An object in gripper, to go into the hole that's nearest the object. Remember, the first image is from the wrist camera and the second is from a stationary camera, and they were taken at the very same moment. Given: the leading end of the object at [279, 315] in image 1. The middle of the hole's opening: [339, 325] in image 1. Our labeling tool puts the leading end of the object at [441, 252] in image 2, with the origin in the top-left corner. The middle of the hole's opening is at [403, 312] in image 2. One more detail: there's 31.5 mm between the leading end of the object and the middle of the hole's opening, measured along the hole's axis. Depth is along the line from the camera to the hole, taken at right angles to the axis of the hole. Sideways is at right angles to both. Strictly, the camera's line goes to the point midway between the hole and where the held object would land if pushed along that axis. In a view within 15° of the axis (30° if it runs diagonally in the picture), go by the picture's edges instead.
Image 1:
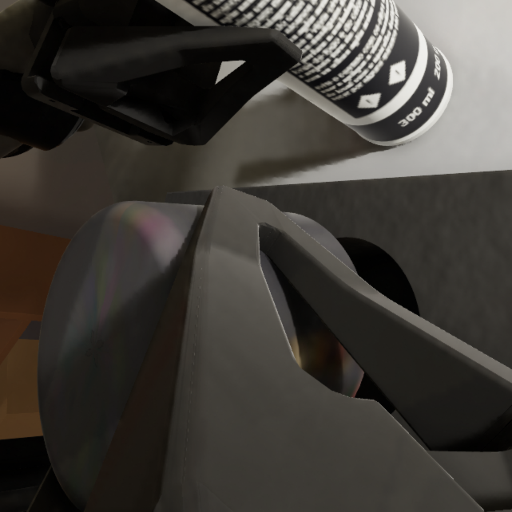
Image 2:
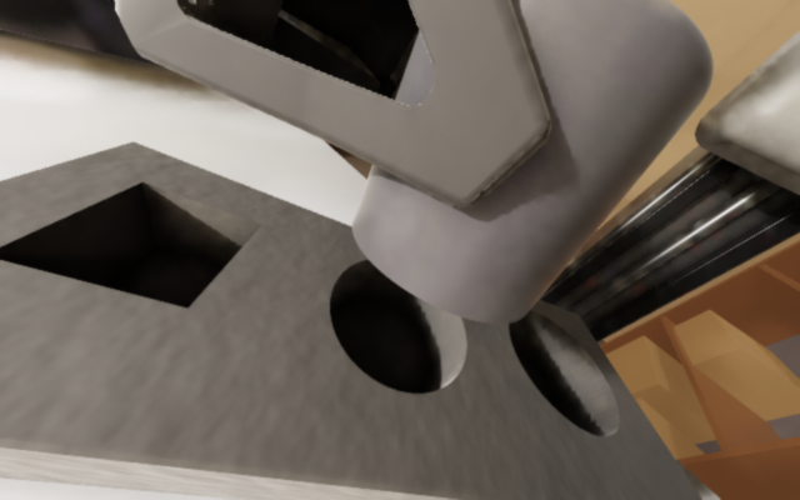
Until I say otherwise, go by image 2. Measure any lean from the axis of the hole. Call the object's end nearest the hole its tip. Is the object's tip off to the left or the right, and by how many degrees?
The right, 8°

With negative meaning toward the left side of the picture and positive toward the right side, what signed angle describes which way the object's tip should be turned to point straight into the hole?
-8°

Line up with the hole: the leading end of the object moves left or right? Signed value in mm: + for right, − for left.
+2.2

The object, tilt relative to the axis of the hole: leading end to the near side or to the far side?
near side

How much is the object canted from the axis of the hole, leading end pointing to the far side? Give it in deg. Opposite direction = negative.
-8

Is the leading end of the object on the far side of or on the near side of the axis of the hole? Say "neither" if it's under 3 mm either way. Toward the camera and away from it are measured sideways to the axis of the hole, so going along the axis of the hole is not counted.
neither

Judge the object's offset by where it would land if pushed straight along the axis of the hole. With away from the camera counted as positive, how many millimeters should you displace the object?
2.0 mm
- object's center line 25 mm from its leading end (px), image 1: [205, 328]
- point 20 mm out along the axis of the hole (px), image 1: [298, 320]
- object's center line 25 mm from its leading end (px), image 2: [485, 170]
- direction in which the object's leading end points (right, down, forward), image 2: [-0.37, 0.82, 0.43]
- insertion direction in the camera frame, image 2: [-0.42, 0.70, 0.57]
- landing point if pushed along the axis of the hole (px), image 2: [396, 311]
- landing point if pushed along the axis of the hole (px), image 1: [347, 324]
